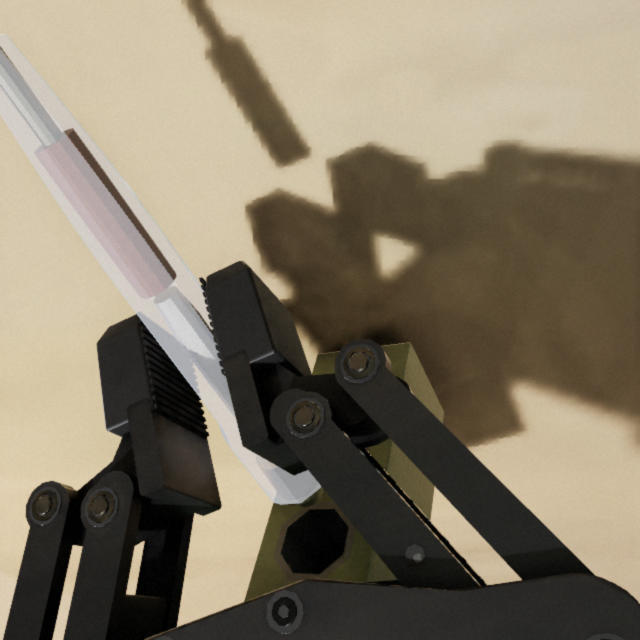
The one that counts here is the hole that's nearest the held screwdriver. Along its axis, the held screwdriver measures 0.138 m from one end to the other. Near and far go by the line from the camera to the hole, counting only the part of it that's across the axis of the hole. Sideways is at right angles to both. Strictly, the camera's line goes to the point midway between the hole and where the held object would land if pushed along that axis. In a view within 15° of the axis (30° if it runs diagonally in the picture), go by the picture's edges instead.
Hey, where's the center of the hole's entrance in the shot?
(314, 540)
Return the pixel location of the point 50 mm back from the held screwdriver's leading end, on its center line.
(172, 304)
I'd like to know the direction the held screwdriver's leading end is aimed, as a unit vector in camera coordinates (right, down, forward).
[0.44, 0.74, 0.51]
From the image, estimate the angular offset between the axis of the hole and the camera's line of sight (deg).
39°
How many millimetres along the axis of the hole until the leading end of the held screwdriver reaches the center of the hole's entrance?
7.6 mm
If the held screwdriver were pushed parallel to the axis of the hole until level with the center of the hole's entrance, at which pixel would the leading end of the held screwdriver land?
(326, 515)
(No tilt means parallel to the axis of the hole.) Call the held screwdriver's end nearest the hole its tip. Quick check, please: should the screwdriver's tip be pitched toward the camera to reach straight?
No
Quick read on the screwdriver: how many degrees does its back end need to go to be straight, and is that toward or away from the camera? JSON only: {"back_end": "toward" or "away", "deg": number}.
{"back_end": "toward", "deg": 6}
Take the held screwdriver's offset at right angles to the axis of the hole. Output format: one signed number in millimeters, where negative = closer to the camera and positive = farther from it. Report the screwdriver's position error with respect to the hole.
2.8
